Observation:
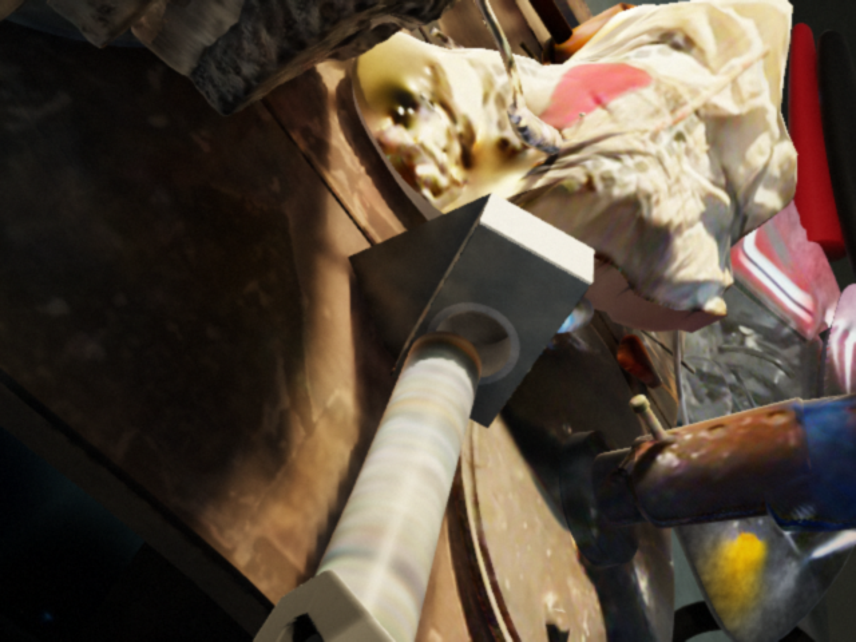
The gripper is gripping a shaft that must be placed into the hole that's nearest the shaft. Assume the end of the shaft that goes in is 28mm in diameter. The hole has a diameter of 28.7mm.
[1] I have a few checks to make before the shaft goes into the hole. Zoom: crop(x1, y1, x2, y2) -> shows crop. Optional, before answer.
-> crop(320, 240, 610, 530)
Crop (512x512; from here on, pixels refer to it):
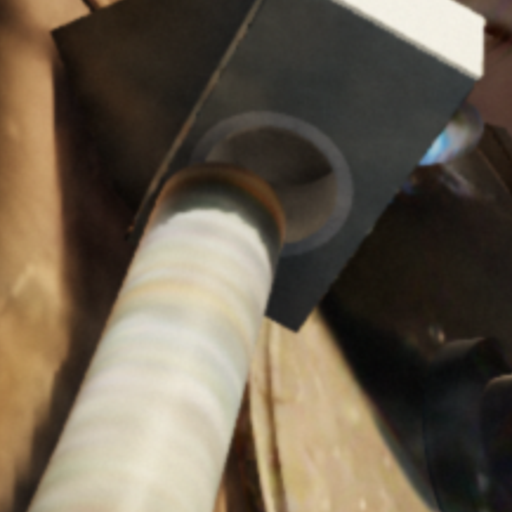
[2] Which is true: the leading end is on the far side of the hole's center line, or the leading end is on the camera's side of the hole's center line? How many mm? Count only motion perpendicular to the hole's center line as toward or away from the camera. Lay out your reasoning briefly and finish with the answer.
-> Leading end at (221, 216), hole at (268, 186)
Gap along the axis ≈ 1.3 mm
Pushed straight in, it lands at (222, 213)
Its miss has a component of 40.8 px away from the camera
Scale that way ≈ 3.96 px/mm
Offset = 40.8 / 3.96 = 10.3 mm
=> Far side, 10.3 mm
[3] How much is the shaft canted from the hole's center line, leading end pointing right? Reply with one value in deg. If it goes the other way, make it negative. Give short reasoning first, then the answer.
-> Leading end at (221, 216)
50 mm back along its center line: (172, 362)
If it were straight, that would be at (167, 361)
The difference has a component of 5.0 px right
At about 5.56 px/mm, that's 5.0 / 5.56 = 0.9 mm
Its tail end leans asin(0.9 / 50) = 1° that way, so its leading end points left
=> -1
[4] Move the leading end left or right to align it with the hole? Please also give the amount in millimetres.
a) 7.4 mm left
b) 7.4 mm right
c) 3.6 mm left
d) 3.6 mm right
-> b
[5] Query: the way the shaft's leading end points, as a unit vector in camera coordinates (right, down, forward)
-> [0.20, -0.48, 0.86]
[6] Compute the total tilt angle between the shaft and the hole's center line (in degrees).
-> 1°
